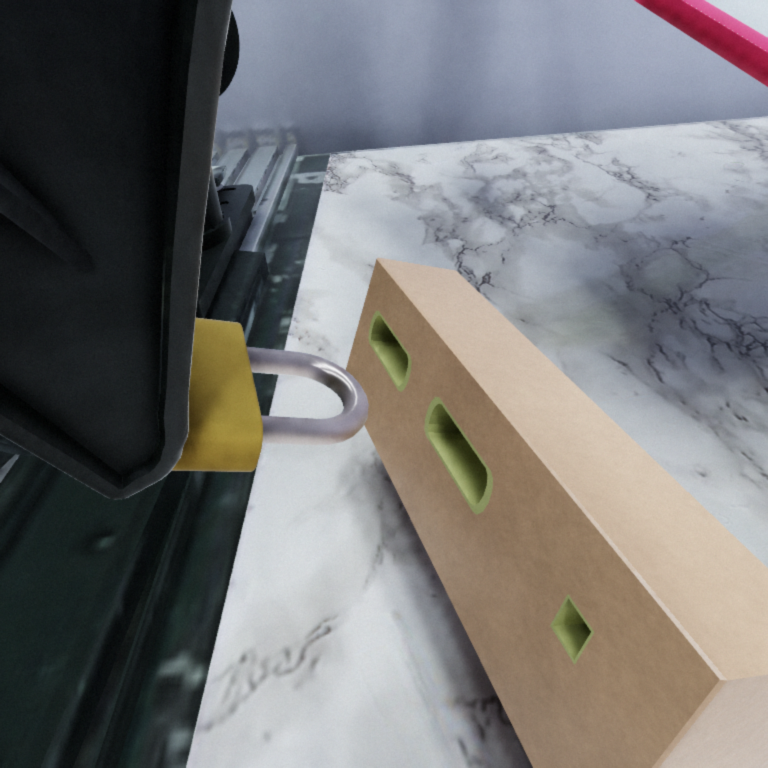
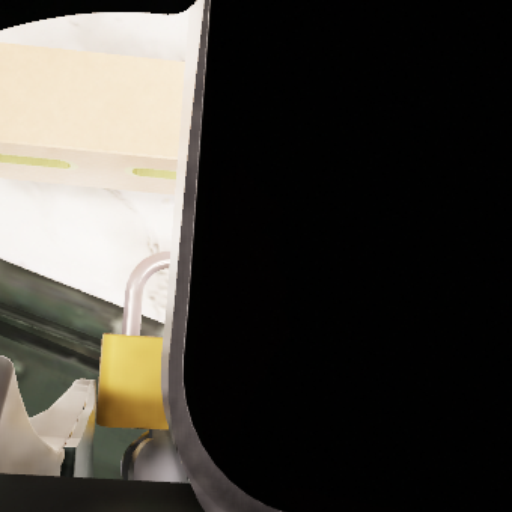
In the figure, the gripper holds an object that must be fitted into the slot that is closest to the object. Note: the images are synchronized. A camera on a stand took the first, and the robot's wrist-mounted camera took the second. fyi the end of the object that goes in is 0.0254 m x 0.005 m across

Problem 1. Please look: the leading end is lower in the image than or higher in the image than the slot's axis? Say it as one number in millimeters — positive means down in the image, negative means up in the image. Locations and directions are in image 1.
-9.8
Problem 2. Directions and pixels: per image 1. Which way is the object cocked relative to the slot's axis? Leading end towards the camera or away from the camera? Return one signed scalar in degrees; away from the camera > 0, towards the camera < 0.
1
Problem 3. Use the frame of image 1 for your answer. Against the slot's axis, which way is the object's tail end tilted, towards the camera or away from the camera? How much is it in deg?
Towards, 1°
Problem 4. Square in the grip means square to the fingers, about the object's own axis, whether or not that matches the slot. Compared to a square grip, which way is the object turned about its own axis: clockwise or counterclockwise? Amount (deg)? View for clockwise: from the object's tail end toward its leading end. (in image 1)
Clockwise, 7°
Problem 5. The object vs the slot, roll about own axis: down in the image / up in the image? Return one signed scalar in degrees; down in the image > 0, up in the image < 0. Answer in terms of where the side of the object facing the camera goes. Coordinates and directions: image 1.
8
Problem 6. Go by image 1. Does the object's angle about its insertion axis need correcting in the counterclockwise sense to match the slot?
Yes.
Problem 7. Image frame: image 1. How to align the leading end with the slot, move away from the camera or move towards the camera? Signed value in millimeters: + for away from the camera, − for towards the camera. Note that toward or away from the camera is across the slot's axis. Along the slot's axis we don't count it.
5.9
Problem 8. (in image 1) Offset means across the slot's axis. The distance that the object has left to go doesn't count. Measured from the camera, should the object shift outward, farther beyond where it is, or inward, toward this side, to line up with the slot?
Outward
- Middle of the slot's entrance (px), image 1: (455, 451)
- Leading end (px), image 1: (366, 400)
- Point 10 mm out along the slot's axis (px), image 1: (415, 449)
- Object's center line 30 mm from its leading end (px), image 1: (215, 389)
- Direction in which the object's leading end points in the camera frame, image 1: [0.91, 0.08, 0.42]
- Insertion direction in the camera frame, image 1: [0.91, 0.08, 0.40]
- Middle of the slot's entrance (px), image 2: (180, 176)
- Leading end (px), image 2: (173, 251)
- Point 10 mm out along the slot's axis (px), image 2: (177, 208)
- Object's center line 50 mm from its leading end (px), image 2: (160, 432)
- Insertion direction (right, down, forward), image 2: [0.09, -0.99, 0.10]
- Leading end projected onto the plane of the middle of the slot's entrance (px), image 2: (181, 165)
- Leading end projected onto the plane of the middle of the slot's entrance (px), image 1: (471, 407)
